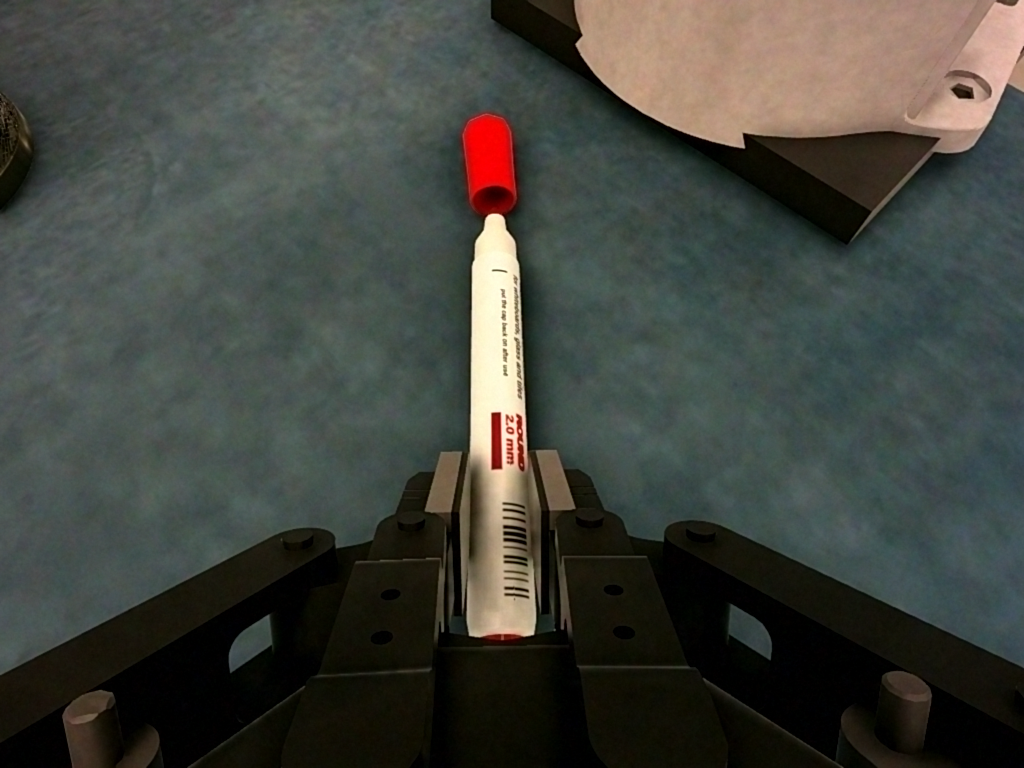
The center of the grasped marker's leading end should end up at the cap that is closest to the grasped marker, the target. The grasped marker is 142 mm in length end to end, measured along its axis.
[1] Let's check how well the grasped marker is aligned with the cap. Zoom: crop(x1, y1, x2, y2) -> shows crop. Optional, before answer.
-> crop(430, 140, 550, 260)
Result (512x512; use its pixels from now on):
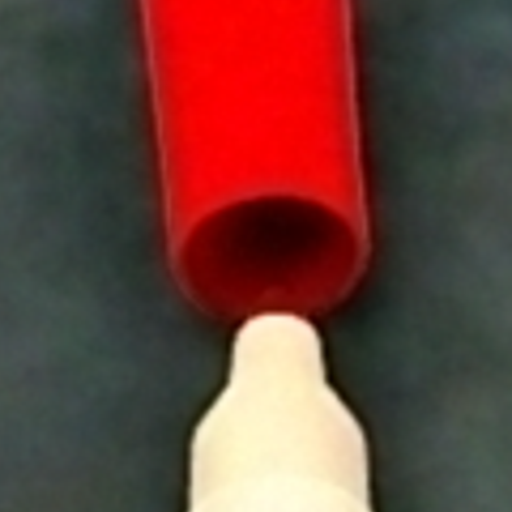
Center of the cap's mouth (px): x=270, y=259
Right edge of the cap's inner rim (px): x=355, y=251
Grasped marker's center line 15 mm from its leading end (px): x=278, y=431
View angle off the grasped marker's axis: 42.4 deg
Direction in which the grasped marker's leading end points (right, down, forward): [-0.03, -0.84, 0.54]
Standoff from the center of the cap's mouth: 3.5 mm
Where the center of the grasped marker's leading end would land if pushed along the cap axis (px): x=272, y=257
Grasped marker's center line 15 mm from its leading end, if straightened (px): x=291, y=443
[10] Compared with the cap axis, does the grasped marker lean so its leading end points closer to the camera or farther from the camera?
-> Farther
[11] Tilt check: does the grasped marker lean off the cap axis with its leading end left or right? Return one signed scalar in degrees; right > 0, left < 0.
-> 3.2
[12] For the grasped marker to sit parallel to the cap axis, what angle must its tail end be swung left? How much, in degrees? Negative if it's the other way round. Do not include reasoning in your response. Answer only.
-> -3.2
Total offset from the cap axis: 0.3 mm
